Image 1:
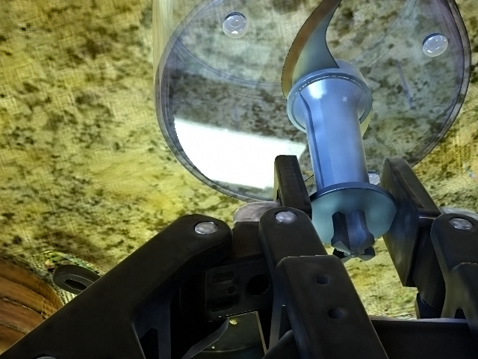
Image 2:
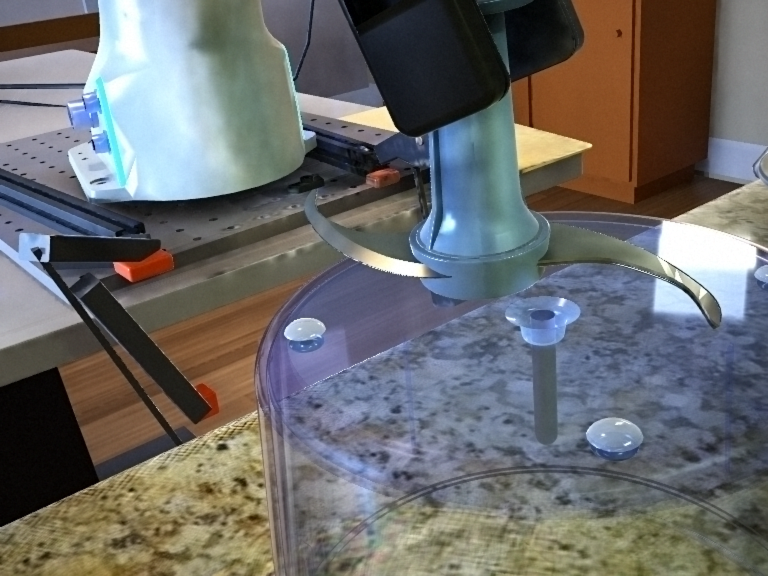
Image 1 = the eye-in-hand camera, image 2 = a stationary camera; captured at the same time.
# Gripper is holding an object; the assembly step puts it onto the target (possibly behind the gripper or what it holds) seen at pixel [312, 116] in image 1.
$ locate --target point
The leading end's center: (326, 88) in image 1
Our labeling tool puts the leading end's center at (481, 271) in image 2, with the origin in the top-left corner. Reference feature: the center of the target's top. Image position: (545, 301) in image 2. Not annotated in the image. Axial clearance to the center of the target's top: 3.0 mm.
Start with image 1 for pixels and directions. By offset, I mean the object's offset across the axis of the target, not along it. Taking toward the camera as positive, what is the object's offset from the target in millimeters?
14.1 mm

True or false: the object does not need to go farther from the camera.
False

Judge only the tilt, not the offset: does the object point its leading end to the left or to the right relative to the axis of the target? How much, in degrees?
3.1 degrees right
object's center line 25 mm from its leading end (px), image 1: (334, 139)
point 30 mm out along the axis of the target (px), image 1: (325, 176)
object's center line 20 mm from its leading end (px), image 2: (475, 182)
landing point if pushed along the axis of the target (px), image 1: (324, 83)
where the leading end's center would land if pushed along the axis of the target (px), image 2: (482, 284)
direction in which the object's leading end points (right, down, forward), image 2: [0.11, 0.88, 0.45]
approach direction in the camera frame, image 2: [0.09, 0.91, 0.41]

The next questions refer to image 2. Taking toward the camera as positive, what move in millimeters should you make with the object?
9.3 mm

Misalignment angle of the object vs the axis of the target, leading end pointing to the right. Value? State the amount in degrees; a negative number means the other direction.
0.8
